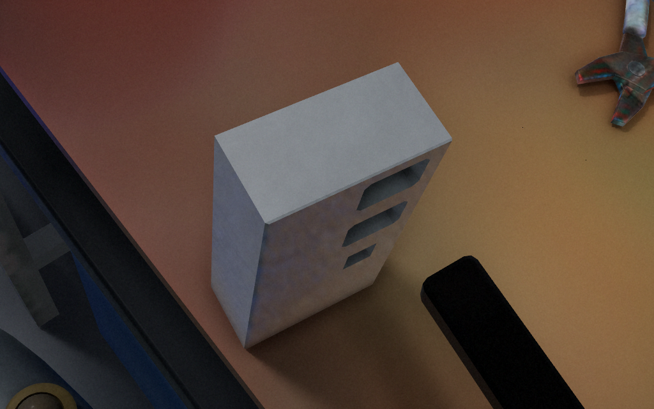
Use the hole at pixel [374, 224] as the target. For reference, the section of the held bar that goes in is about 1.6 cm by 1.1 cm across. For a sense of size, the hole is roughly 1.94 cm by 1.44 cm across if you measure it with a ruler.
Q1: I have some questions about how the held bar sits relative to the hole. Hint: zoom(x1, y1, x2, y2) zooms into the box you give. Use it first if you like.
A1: zoom(270, 40, 600, 370)
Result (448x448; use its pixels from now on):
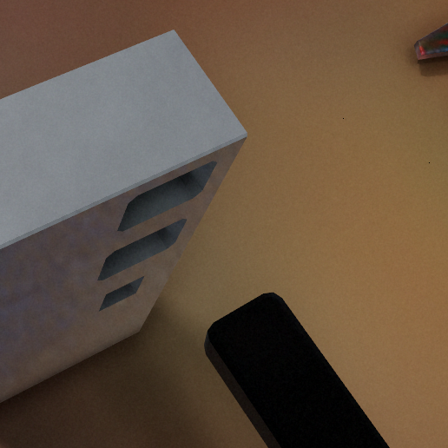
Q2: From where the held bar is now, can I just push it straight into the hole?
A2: No. Swing the held bar's tail end 3° away from the camera, pivoting on its leading end. Turn it 10° clockwise, as seen from its tail end. Shift the held bar 8.4 mm left and 8.5 mm away from the camera. Then slide it straight in.
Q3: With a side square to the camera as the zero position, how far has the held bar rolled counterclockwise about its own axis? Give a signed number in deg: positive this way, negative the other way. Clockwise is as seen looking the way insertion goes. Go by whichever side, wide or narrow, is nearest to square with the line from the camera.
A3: -16
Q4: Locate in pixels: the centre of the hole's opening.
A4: (141, 250)
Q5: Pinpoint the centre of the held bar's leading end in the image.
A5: (235, 315)
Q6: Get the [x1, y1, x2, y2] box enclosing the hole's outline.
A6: [95, 215, 189, 283]
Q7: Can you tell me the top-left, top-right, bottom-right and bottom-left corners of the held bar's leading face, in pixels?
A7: (204, 325), (273, 285), (265, 306), (199, 344)
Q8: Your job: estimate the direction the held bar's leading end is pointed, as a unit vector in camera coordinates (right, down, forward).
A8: [-0.50, -0.78, 0.37]
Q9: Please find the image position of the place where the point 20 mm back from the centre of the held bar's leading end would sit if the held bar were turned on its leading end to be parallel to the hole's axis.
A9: (296, 407)
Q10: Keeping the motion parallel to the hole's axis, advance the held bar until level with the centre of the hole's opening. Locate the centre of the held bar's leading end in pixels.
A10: (171, 217)
